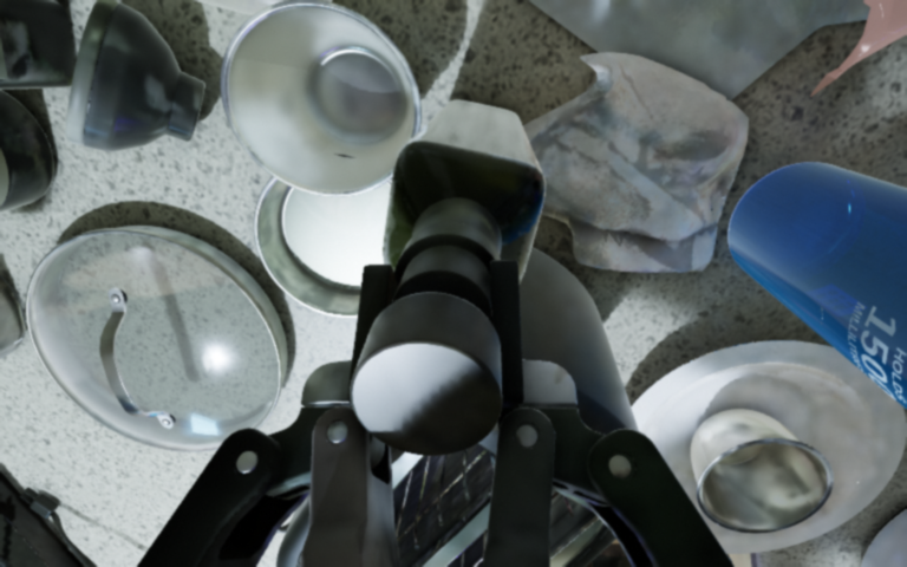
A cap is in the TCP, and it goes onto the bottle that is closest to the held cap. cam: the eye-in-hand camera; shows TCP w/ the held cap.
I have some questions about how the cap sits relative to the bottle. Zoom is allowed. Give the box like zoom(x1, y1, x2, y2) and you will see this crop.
zoom(350, 210, 550, 410)
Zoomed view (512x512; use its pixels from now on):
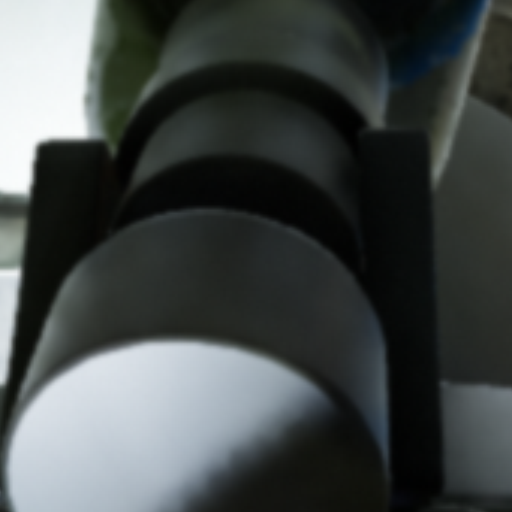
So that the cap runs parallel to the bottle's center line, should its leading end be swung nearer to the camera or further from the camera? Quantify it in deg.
4 deg further
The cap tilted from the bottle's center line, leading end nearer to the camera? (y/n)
yes
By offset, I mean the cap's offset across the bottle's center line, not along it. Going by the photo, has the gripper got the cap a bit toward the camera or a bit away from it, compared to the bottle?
A bit away from the camera, 3.5 mm.
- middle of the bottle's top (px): [232, 276]
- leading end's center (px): [217, 347]
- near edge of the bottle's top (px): [258, 157]
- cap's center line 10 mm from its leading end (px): [205, 419]
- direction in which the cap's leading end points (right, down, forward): [0.07, -0.49, 0.87]
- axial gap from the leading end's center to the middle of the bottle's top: 7.2 mm
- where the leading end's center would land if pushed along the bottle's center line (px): [225, 307]
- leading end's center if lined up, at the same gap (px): [224, 315]
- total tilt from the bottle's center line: 5 deg
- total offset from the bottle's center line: 3.5 mm
